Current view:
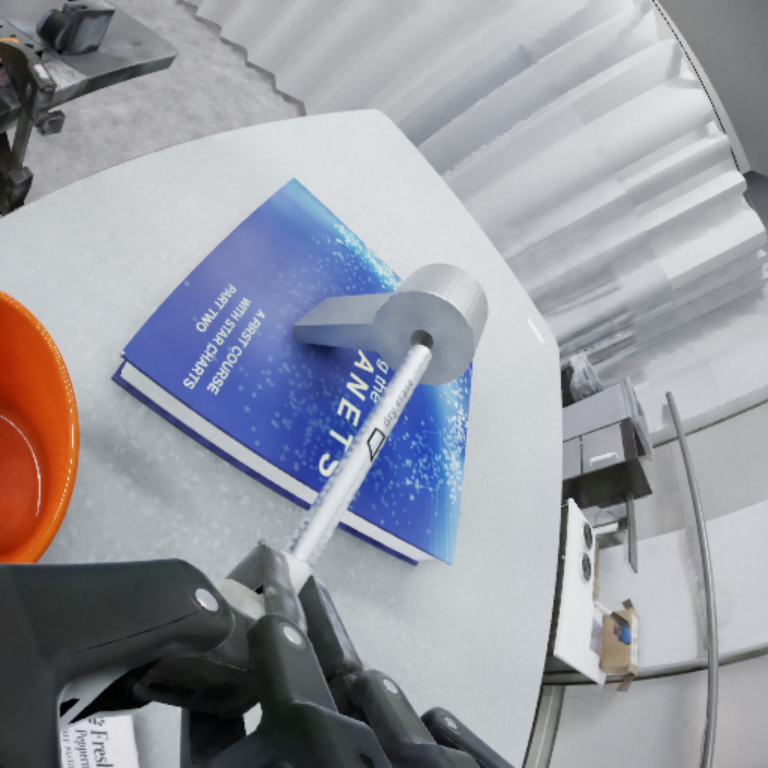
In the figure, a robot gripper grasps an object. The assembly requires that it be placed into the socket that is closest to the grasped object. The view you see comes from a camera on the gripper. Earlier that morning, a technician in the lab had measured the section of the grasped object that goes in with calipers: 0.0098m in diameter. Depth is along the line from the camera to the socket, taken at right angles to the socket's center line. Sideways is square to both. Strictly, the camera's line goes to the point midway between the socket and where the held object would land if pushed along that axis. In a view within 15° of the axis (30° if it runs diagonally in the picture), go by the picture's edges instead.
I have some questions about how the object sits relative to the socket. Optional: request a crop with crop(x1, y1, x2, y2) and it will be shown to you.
crop(350, 260, 510, 420)
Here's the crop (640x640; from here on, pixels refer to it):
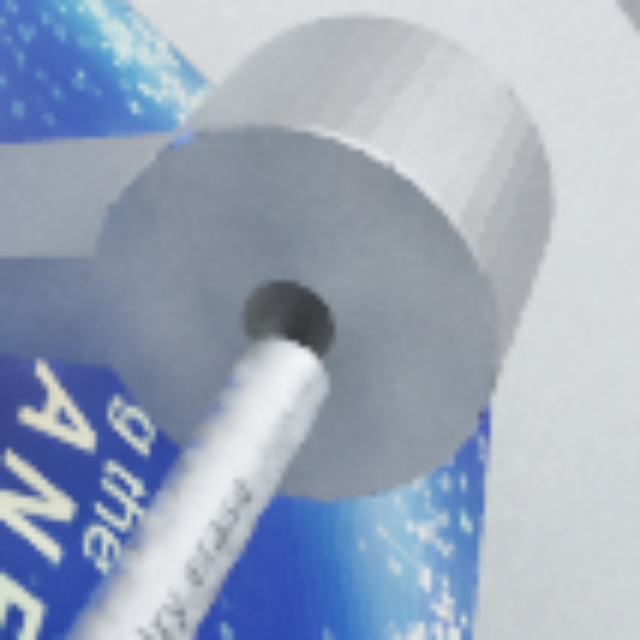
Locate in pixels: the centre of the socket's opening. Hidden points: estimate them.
(288, 323)
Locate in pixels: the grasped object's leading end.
(286, 372)
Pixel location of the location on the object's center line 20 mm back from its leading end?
(213, 495)
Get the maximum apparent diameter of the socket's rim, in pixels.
97
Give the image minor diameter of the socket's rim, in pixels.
80
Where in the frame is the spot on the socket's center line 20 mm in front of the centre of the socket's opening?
(234, 407)
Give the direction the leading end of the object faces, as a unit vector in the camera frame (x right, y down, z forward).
[0.42, -0.65, 0.64]
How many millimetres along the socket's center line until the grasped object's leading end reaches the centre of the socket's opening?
23.9 mm
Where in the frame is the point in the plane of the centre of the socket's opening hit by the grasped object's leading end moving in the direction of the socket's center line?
(347, 272)
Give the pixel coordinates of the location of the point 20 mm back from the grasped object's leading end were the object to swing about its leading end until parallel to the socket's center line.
(224, 475)
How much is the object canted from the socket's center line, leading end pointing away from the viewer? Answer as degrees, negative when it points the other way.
-9
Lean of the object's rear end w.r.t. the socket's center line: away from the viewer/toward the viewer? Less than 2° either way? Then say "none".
away
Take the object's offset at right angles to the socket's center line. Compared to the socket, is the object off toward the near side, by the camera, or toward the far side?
Toward the near side, 10.6 mm.
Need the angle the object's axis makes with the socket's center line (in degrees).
9
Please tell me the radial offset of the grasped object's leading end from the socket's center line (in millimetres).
11.0
